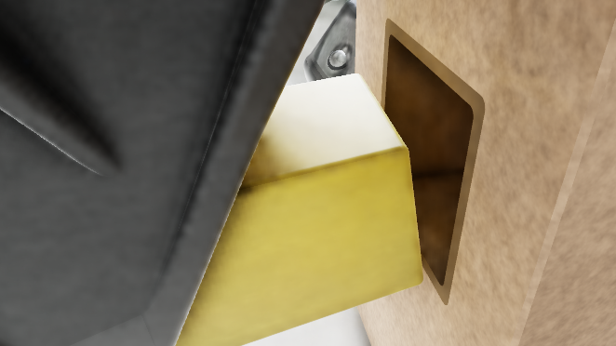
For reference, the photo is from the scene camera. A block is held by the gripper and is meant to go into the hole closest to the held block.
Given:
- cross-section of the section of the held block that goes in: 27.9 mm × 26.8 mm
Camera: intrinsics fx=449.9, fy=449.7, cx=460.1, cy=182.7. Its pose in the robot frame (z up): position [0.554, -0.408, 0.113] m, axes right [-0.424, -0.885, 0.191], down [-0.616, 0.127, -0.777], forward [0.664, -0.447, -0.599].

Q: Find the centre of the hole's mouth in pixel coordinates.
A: (414, 155)
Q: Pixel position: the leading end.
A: (392, 174)
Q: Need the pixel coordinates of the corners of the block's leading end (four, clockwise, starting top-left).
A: (360, 70), (410, 147), (426, 285), (381, 191)
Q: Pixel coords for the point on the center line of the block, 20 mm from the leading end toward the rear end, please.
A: (268, 206)
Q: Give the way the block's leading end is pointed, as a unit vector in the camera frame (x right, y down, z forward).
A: [0.92, -0.26, 0.30]
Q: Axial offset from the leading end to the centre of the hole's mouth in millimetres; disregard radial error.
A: 3 mm
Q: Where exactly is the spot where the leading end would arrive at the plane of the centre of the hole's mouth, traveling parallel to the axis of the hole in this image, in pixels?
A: (409, 172)
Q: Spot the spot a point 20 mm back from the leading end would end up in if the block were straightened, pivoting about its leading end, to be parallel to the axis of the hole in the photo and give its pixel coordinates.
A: (265, 190)
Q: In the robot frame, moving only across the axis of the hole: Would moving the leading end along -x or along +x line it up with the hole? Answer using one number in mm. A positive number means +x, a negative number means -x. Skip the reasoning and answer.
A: -1
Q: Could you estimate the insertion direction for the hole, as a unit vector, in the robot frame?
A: [0.00, -1.00, 0.00]
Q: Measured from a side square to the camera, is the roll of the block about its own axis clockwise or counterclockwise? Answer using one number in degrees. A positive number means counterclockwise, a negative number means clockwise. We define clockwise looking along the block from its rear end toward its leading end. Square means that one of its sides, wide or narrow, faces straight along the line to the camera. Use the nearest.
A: -36
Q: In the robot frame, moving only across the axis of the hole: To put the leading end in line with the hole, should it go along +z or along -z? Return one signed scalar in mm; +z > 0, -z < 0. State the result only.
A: 4
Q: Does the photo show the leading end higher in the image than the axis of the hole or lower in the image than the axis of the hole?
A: lower
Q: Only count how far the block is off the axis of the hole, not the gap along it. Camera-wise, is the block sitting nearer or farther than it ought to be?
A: farther
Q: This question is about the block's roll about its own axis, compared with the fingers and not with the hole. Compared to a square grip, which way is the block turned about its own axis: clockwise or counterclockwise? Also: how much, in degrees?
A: 0°
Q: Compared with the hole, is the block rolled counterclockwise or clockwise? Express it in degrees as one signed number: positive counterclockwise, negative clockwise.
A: 0
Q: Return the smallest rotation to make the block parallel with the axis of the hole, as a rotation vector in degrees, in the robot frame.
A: [11, 0, 2]
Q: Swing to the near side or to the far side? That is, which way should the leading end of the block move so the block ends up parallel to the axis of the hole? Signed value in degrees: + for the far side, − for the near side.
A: 9
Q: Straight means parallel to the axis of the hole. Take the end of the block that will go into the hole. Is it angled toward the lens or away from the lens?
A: Toward the lens
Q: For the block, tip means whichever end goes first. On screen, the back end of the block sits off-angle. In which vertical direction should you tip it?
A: Up
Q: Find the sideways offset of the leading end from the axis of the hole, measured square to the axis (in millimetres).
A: 5 mm
